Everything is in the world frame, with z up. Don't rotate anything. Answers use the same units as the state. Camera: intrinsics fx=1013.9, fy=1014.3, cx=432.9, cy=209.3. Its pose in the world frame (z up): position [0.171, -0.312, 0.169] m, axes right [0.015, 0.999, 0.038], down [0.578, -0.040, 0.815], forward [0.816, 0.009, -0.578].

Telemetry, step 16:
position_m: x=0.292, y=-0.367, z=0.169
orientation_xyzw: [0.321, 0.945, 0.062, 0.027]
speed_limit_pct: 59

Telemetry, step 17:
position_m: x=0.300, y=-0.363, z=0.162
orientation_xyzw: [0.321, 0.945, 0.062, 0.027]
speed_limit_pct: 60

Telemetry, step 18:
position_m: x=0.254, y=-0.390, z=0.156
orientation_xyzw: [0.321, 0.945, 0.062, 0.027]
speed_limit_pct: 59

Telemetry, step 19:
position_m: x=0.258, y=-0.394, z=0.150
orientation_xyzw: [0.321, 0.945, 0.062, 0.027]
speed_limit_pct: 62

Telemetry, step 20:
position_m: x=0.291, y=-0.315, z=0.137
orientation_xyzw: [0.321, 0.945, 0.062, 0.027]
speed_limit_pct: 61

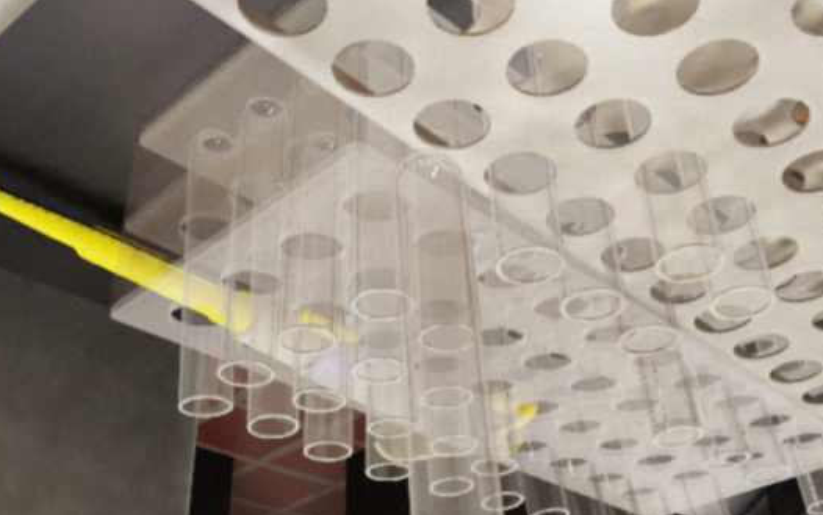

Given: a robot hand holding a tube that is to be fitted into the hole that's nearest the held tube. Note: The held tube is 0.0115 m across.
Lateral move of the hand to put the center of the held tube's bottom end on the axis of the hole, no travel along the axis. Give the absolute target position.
x=0.294, y=-0.310, z=0.137
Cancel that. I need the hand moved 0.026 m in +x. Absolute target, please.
x=0.317, y=-0.315, z=0.137
